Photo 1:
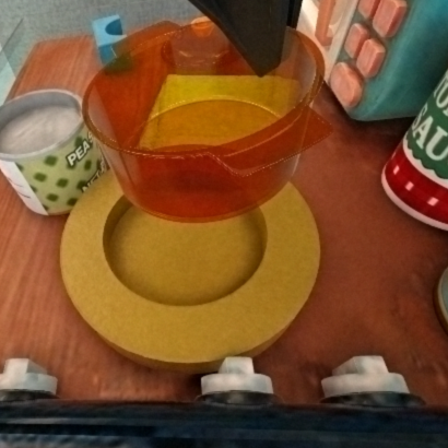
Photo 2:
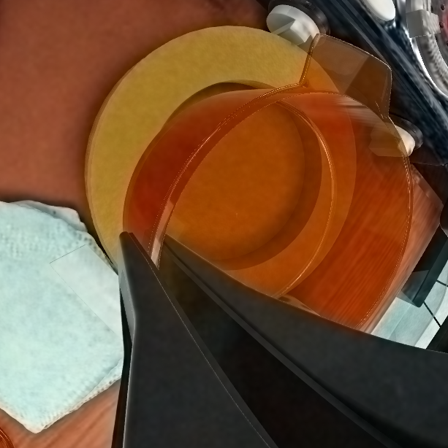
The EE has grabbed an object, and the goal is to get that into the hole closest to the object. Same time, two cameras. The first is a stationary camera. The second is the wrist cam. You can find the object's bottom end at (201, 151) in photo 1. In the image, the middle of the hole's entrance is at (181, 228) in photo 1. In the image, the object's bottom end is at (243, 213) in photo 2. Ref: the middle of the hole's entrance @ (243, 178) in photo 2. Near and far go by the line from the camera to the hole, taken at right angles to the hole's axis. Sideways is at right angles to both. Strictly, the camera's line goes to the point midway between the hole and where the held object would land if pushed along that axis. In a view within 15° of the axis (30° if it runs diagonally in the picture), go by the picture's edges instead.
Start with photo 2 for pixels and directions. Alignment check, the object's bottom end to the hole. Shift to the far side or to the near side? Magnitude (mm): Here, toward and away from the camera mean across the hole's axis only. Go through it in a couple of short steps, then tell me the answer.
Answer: Photo 2: leading end at (243, 213), hole at (243, 178)
Photo 1: leading end at (201, 151), hole at (181, 228)
Let g be the gap along the axis, d the offset away from photo 2's camera, and s the offset downward in photo 2
s ≈ 12.6 mm
In photo 2 it looks 3.7 mm out along the axis: 0.47 g + 0.88 d - 0.07 s = 3.7
In photo 1 it looks 34.7 mm out along the axis: 0.57 g - 0.17 d + 0.81 s = 34.7
Solving: g = 38.4 mm, d = -15.3 mm
=> far side, 15.3 mm

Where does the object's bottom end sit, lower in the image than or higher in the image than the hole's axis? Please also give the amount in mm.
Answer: lower, 12.6 mm

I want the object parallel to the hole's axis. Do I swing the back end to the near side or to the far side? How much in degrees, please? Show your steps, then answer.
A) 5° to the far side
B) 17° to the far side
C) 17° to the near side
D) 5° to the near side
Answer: Leading end at (243, 213)
30 mm back along its center line: (295, 243)
If it were straight, that would be at (291, 237)
The difference has a component of 6.7 px to the far side
At about 2.83 px/mm, that's 6.7 / 2.83 = 2.4 mm
Its back end leans asin(2.4 / 30) = 5° that way, so its leading end points to the near side
=> D

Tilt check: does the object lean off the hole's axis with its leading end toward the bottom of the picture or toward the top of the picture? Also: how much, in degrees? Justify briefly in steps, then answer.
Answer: Leading end at (243, 213)
30 mm back along its center line: (295, 243)
If it were straight, that would be at (291, 237)
The difference has a component of 4.1 px toward the bottom of the picture
At about 3.64 px/mm, that's 4.1 / 3.64 = 1.1 mm
Its back end leans asin(1.1 / 30) = 2° that way, so its leading end points toward the top of the picture
=> up, 2°
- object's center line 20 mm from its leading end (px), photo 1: (197, 115)
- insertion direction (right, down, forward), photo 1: [0.14, 0.57, 0.81]
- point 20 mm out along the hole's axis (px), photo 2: (265, 185)
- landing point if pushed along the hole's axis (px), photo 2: (203, 192)
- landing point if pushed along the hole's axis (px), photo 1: (201, 204)

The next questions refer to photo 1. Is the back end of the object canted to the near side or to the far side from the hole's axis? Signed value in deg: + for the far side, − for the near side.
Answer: +1
